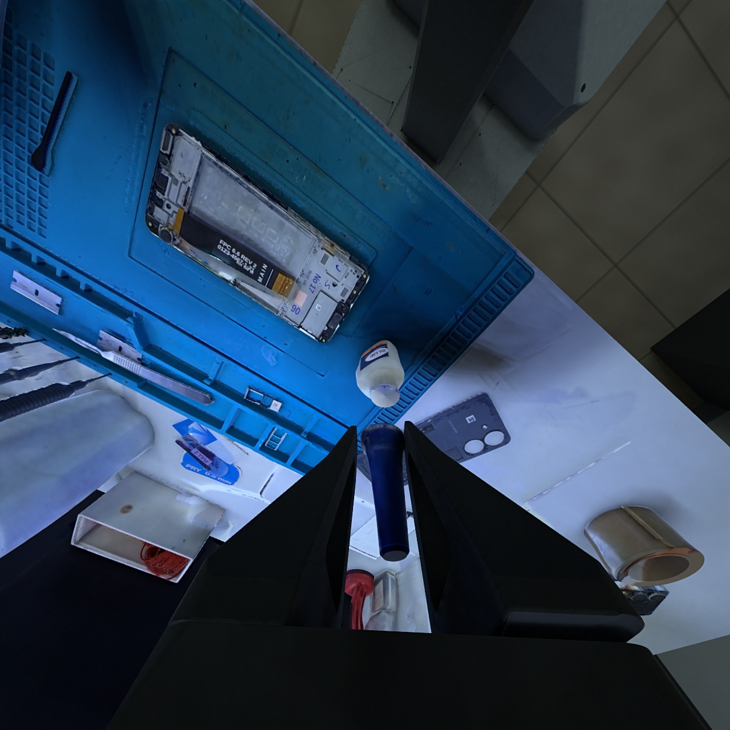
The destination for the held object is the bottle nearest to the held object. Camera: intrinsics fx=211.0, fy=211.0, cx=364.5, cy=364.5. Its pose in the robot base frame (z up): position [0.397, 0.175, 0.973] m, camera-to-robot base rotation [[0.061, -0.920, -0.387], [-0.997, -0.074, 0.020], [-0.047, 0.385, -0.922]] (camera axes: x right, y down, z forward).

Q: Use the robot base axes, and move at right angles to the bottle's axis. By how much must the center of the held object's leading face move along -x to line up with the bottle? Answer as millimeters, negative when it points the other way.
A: -10.6
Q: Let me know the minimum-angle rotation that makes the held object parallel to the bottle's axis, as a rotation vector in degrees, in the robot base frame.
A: [-4, 6, 0]
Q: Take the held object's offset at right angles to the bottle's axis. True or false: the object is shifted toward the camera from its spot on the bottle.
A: False
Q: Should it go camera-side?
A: Yes.
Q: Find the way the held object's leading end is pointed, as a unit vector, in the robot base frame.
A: [0.10, 0.08, -0.99]
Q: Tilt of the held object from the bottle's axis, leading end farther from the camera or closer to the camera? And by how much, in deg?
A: Closer, 6.5°
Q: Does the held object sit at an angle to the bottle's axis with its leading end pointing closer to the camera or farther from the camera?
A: Closer
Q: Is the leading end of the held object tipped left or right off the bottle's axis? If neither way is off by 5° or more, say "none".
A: none
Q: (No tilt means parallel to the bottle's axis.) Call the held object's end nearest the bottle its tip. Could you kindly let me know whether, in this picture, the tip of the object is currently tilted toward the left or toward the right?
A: The tip is tilted toward the left.
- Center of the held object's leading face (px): (382, 437)
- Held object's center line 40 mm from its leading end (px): (392, 525)
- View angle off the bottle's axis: 31.1°
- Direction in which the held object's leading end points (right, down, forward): [-0.02, -0.48, 0.88]
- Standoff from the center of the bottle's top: 23.9 mm
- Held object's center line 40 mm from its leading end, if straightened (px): (385, 518)
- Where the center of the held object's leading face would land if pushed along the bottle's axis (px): (380, 410)
